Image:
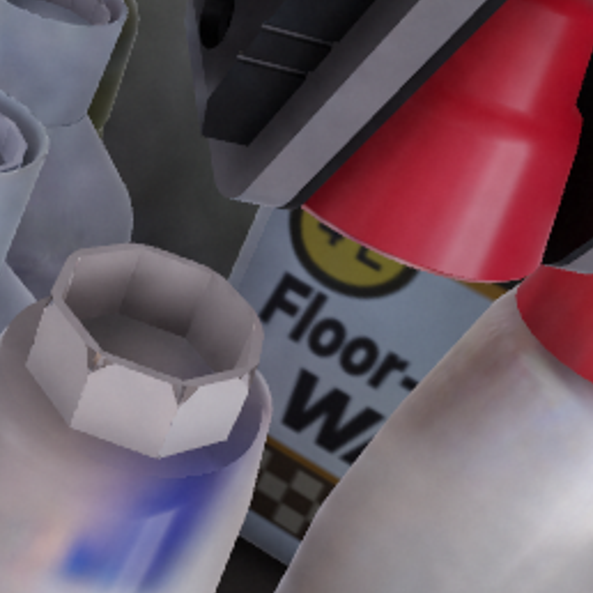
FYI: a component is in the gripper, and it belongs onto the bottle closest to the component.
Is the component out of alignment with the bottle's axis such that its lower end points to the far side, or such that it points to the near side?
Near side
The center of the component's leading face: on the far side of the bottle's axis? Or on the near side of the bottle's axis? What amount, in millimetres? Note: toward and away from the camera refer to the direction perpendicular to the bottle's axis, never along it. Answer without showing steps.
2 mm to the near side
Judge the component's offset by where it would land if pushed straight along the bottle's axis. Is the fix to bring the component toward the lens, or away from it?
Away from the lens, 2 mm.
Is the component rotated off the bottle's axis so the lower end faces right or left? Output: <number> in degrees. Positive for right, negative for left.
-1
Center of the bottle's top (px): [160, 308]
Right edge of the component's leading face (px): [537, 261]
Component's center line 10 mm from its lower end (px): [431, 113]
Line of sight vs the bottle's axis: 55°
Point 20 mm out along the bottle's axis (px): [213, 176]
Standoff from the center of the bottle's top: 28 mm
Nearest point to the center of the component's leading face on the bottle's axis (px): [236, 118]
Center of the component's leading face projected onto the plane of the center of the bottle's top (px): [296, 379]
